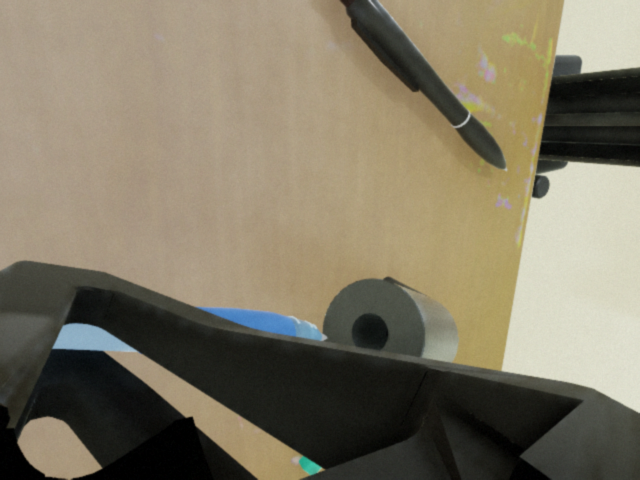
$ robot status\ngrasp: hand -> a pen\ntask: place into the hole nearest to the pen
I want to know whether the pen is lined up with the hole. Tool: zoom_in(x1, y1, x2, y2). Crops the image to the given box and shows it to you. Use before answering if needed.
zoom_in(260, 270, 410, 420)
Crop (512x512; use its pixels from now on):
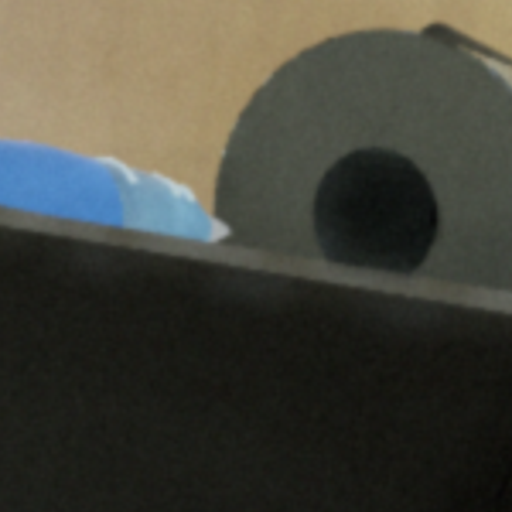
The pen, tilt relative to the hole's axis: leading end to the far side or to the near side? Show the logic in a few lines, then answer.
If it were straight, the pen would be seen about 29° from end-on
It's seen about 38° from end-on
Its rear end leans 38 - 29 = 9° to the far side, so its leading end points to the near side
Answer: Near side
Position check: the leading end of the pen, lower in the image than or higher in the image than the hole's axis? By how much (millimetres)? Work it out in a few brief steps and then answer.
Leading end at (226, 230), hole at (373, 215)
Gap along the axis ≈ 18.6 mm
Pushed straight in, it lands at (316, 233)
Its miss has a component of 20.7 px toward the bottom of the picture
Scale that way ≈ 10.38 px/mm
Offset = 20.7 / 10.38 = 2.0 mm
Answer: 2.0 mm lower
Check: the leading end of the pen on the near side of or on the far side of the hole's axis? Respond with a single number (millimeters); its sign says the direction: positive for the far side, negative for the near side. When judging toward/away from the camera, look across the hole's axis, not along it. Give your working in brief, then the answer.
Leading end at (226, 230), hole at (373, 215)
Gap along the axis ≈ 18.6 mm
Pushed straight in, it lands at (316, 233)
Its miss has a component of 56.6 px to the far side
Scale that way ≈ 9.26 px/mm
Offset = 56.6 / 9.26 = 6.1 mm
Answer: 6.1
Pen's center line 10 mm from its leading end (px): (151, 226)
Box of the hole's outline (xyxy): [312, 146, 438, 285]
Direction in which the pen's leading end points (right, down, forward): [0.63, 0.22, 0.74]
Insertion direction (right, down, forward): [0.50, 0.23, 0.83]
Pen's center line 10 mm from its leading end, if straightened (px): (166, 229)
